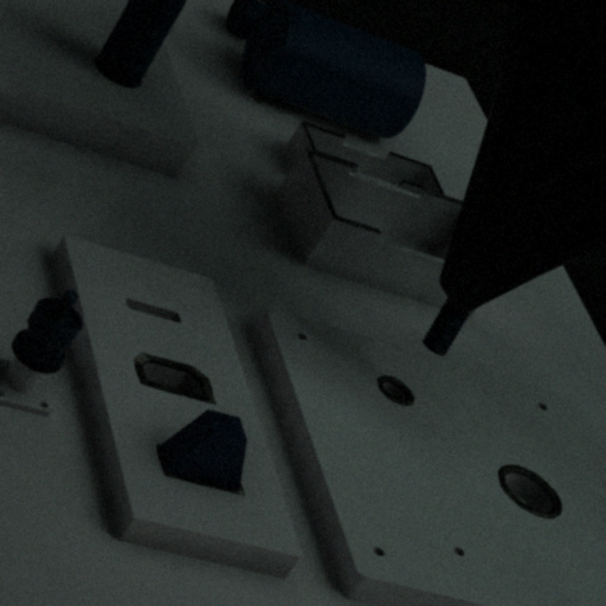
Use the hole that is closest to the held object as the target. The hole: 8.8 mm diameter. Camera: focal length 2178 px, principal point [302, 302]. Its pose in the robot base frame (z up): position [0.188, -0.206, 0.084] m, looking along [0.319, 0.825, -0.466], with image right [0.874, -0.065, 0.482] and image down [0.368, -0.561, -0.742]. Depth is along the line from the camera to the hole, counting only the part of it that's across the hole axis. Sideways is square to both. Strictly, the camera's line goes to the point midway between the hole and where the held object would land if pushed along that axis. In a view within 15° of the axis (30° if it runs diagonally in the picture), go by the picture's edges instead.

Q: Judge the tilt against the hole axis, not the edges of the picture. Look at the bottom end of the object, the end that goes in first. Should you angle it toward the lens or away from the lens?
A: away

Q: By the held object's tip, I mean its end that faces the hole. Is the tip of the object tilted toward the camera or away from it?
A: toward

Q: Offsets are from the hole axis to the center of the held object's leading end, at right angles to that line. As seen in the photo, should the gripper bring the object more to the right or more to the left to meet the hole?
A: It should bring it more to the left.

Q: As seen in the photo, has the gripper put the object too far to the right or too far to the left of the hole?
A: It has put it too far to the right.

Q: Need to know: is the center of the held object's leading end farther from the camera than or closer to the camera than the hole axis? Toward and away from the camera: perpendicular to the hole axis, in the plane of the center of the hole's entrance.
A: Closer

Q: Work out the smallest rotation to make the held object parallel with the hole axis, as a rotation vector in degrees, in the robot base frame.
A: [10, 0, 0]

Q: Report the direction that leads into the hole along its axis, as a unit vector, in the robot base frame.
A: [0.00, 0.00, -1.00]

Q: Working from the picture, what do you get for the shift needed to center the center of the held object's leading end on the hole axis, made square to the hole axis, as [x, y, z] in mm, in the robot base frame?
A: [-0.7, 3.5, 0.0]

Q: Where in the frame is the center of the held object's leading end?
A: [433, 348]

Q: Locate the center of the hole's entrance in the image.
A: [395, 390]

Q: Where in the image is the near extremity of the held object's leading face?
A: [431, 351]

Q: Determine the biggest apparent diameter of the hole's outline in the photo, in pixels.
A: 30 px

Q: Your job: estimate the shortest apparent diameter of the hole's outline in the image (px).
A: 14 px

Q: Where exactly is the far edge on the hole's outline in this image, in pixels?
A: [399, 384]

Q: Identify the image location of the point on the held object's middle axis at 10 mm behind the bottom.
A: [450, 319]

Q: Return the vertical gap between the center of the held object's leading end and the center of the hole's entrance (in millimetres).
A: 20 mm

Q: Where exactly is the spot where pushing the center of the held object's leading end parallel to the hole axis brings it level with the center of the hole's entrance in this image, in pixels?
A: [399, 397]

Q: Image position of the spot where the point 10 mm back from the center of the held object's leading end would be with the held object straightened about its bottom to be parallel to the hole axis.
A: [451, 322]

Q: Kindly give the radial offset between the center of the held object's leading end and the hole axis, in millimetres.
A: 4 mm
